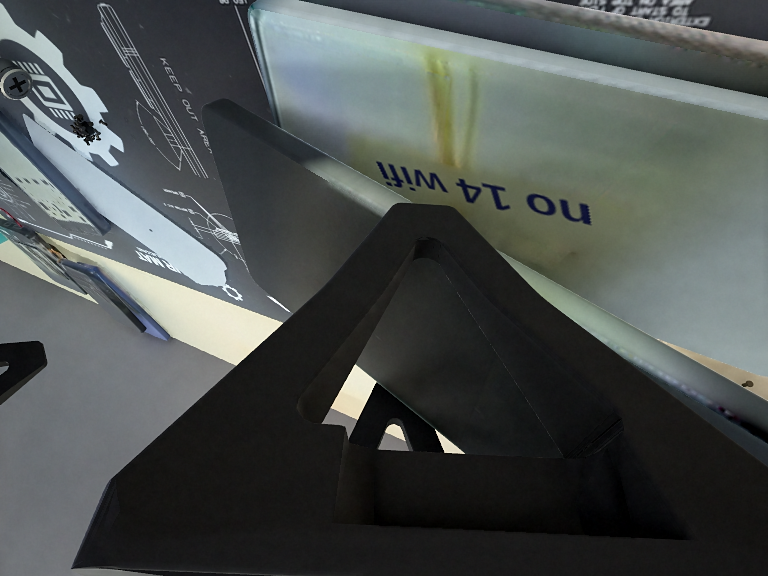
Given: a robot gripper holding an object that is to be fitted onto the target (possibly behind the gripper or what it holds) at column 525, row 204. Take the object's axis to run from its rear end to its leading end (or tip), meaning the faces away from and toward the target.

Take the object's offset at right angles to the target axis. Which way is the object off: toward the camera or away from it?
Away from the camera, 31.1 mm.
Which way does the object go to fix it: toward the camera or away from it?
Toward the camera, 31.1 mm.
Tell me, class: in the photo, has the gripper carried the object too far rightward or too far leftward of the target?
It has carried it too far leftward.
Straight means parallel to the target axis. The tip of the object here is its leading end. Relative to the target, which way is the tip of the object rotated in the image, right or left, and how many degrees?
Right, 15.2 degrees
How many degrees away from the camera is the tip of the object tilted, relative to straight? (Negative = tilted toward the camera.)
4.5°
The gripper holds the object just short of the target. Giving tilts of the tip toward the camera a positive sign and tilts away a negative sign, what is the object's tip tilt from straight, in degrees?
-4.5°
